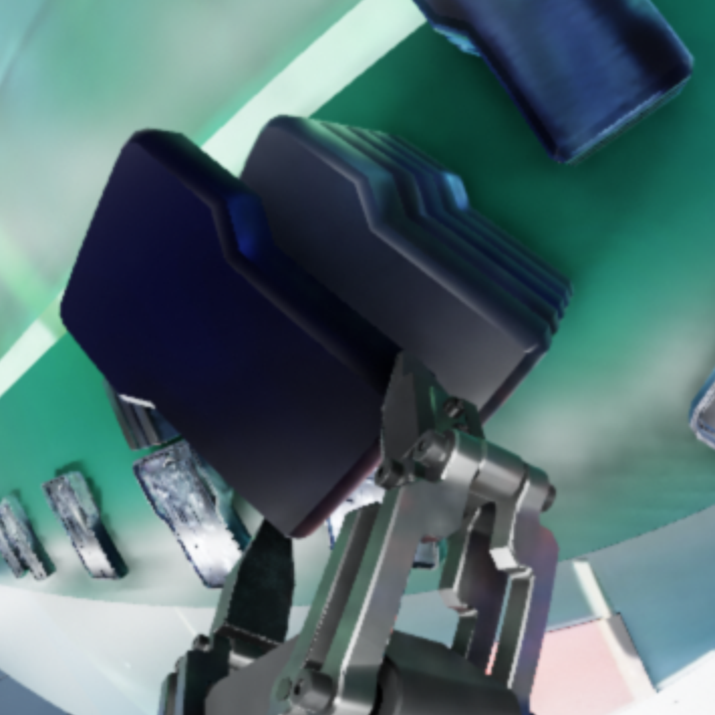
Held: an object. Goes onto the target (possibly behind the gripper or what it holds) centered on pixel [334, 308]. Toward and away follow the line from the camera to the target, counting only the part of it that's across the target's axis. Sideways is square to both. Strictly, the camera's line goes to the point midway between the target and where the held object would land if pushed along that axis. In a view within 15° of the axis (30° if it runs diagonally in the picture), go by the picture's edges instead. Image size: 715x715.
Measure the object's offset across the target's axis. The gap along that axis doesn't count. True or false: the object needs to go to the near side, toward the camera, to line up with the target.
True
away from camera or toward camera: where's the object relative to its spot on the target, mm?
away from camera, 30 mm
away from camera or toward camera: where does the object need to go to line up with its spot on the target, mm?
toward camera, 30 mm
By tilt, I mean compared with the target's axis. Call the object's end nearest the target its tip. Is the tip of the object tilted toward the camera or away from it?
away
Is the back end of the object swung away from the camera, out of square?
No
